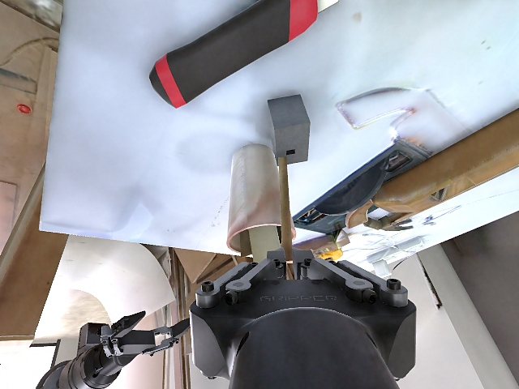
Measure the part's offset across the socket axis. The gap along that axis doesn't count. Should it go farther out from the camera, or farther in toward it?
Farther out from the camera, 4 mm.

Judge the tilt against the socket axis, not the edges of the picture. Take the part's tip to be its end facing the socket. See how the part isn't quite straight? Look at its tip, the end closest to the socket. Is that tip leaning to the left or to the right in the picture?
Right

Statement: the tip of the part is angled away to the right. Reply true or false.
true

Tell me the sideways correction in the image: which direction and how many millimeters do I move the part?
Right, 10 mm

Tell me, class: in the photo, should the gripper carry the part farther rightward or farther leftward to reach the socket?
It should carry it farther rightward.

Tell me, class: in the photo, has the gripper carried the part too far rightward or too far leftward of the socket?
It has carried it too far leftward.
